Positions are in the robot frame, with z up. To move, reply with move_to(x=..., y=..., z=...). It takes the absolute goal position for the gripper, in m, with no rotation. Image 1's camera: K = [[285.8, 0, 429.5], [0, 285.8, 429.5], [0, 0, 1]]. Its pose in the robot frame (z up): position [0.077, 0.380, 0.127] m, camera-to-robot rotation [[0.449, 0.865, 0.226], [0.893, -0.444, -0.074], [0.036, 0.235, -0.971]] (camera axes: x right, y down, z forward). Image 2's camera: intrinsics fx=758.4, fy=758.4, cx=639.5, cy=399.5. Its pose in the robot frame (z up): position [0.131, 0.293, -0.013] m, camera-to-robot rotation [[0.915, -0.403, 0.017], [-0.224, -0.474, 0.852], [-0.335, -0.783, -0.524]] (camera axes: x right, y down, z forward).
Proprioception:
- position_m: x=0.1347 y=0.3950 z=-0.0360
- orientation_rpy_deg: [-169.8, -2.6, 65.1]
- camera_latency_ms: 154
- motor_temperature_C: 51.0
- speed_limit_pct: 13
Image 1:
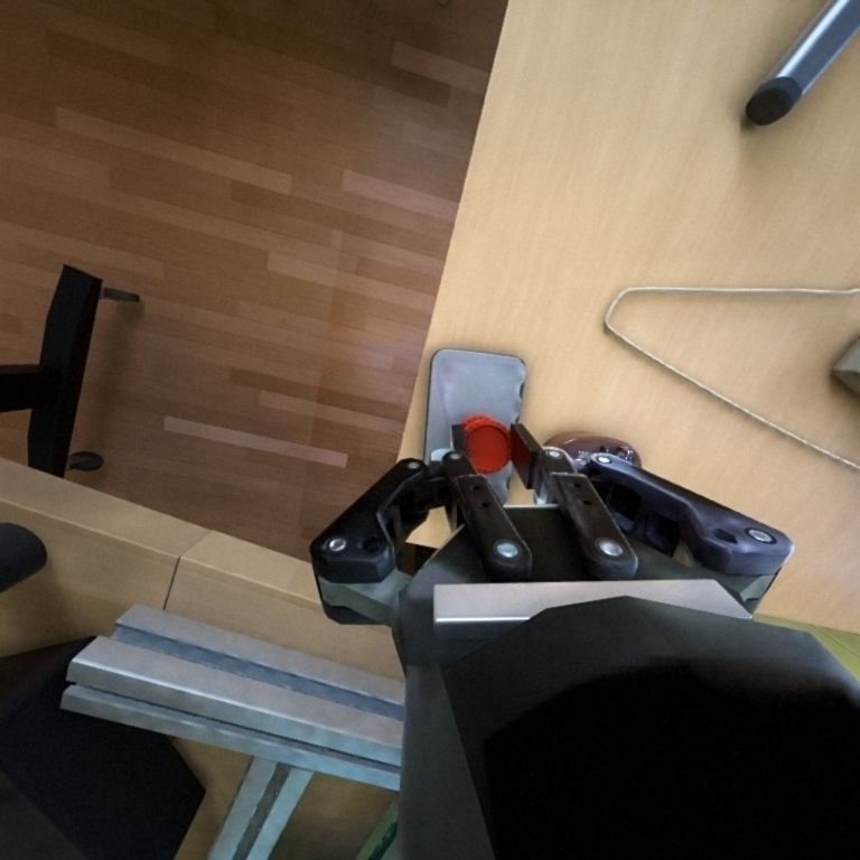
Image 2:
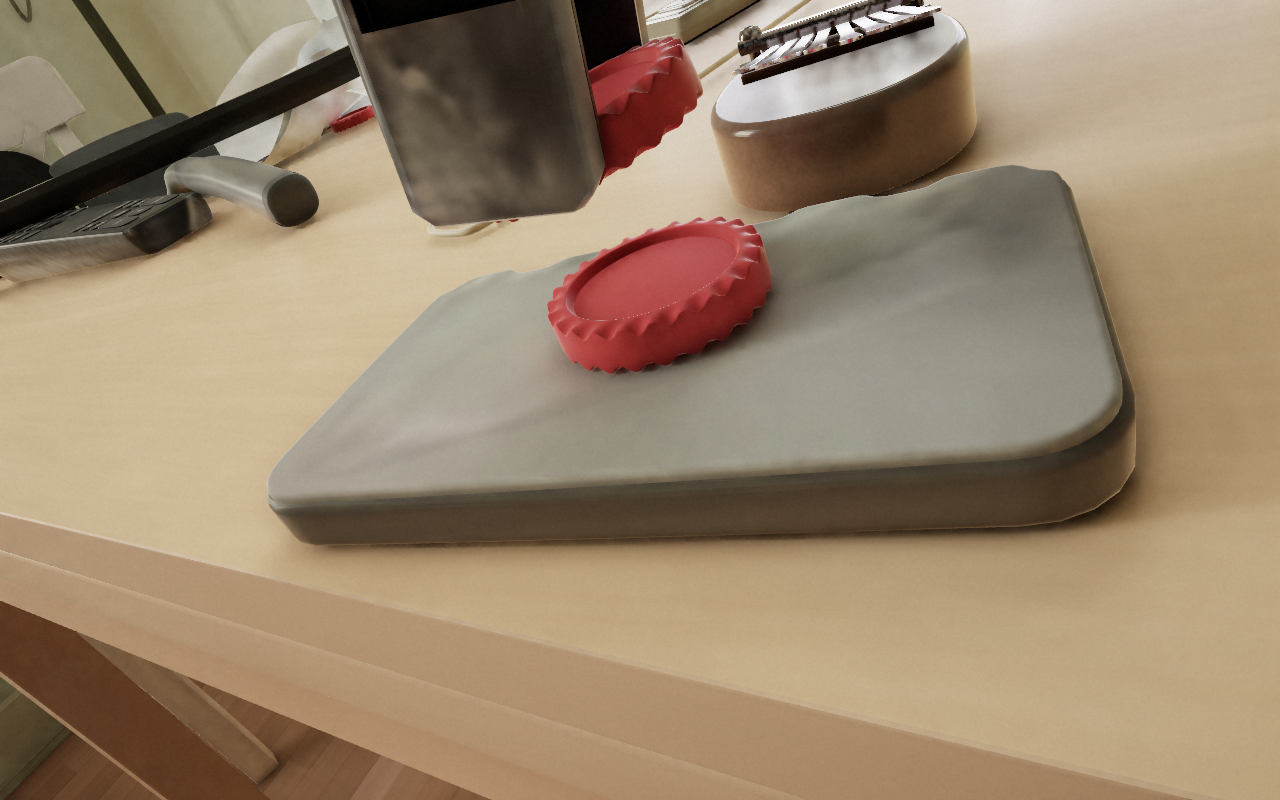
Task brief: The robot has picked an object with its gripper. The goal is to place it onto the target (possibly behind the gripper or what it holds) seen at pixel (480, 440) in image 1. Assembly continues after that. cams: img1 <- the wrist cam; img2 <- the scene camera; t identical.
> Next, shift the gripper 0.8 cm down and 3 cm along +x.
move_to(x=0.1647, y=0.3950, z=-0.0440)
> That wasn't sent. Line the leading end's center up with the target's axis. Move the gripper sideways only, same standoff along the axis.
move_to(x=0.1364, y=0.3952, z=-0.0360)
